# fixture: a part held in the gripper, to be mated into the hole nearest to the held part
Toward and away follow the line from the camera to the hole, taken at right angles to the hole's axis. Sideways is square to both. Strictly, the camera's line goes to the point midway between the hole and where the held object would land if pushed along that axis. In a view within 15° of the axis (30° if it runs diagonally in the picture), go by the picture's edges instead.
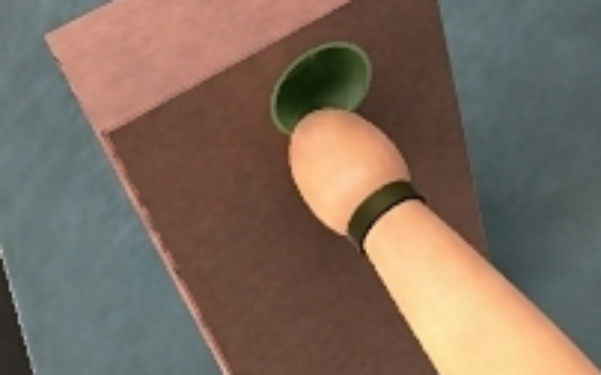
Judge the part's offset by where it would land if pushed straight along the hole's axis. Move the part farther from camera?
No
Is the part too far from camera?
Yes
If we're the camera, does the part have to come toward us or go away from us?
toward us
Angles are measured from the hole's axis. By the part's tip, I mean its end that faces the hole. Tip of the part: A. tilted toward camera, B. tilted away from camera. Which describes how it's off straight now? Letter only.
A
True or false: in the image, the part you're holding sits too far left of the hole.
True
